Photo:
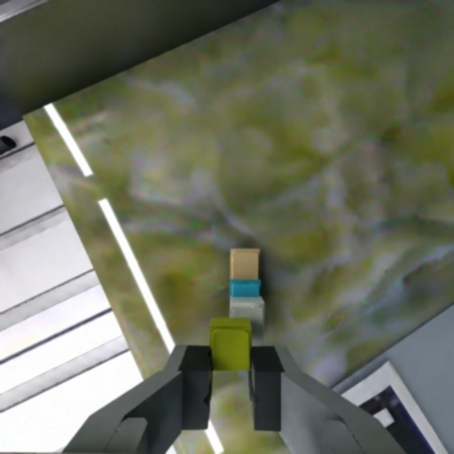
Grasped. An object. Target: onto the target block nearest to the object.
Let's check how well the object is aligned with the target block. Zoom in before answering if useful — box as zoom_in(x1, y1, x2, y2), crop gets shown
zoom_in(180, 270, 290, 380)
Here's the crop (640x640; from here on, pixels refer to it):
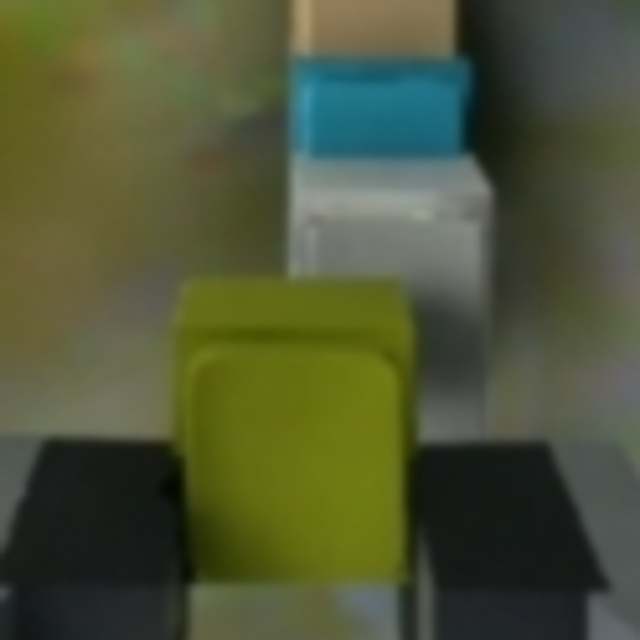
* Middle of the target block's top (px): (396, 353)
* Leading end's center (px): (293, 389)
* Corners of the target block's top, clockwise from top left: (309, 211), (485, 213), (484, 496), (306, 495)
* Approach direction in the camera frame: [0.00, 0.03, 1.00]
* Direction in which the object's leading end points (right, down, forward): [0.00, 0.12, 0.99]
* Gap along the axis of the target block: 5.5 mm
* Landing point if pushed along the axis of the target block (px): (291, 352)
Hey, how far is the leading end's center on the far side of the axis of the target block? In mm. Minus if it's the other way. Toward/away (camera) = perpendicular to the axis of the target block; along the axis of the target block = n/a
-1.2
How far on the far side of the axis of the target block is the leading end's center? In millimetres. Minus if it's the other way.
-1.2
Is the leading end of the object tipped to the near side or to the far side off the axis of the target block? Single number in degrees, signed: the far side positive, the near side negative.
5
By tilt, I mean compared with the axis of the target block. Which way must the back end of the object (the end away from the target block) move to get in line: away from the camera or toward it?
Away from the camera
